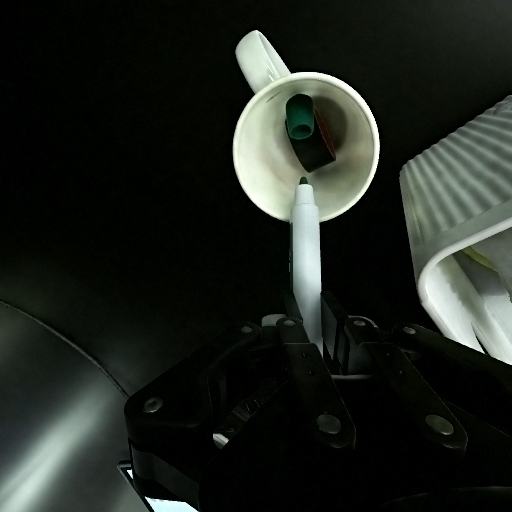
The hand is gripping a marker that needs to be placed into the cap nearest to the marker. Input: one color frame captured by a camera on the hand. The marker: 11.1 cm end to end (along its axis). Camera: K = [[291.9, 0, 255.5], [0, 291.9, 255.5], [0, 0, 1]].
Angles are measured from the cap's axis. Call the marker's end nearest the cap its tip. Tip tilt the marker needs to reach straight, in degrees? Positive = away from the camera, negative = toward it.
+4°
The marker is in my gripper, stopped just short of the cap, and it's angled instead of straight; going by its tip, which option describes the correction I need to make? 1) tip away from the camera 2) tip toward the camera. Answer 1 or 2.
1
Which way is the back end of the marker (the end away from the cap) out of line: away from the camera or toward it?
Away from the camera
